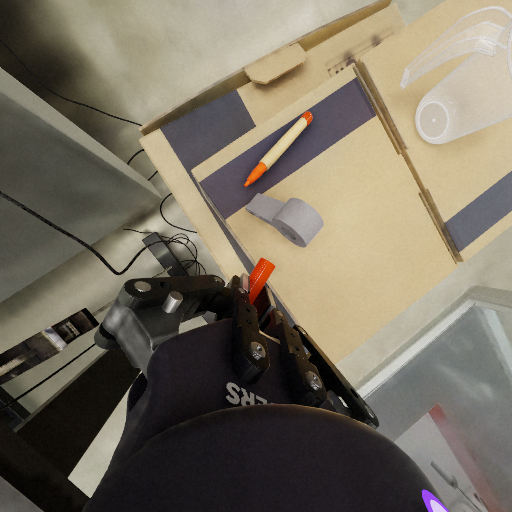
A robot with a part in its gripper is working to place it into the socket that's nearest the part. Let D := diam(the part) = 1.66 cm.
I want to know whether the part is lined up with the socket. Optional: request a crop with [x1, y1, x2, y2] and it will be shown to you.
[210, 210, 320, 320]
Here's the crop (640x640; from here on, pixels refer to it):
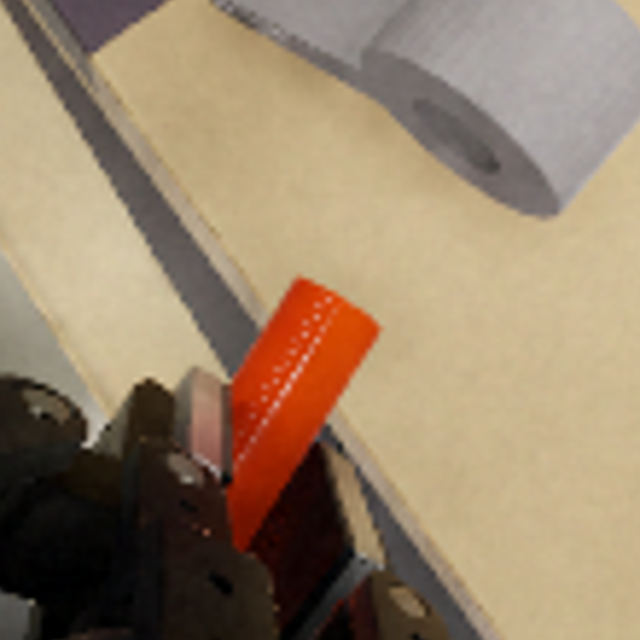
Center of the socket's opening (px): (455, 136)
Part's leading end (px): (339, 301)
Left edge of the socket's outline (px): (412, 101)
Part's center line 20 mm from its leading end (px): (275, 406)
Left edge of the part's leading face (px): (296, 274)
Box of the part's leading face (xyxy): [296, 274, 383, 328]
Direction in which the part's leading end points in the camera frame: [0.53, -0.84, 0.09]
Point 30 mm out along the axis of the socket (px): (336, 275)
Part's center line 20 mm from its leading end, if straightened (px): (260, 394)
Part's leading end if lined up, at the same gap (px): (325, 288)
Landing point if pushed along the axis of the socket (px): (468, 150)
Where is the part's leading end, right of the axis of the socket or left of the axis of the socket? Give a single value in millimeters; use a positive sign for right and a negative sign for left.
+3
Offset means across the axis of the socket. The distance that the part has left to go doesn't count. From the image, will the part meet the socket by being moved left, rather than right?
Yes
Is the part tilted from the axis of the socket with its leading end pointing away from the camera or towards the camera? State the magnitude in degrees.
Away, 2 deg
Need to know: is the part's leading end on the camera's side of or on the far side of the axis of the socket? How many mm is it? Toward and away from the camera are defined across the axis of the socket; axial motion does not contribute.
Unclear from this view: somewhere between 5 mm to the camera's side and 11 mm to the far side. A closer look or another angle would help.
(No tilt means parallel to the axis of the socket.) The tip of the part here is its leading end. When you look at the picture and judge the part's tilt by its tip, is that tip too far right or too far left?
The tip is too far left.
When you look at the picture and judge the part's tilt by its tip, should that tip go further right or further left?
The tip should go further right.
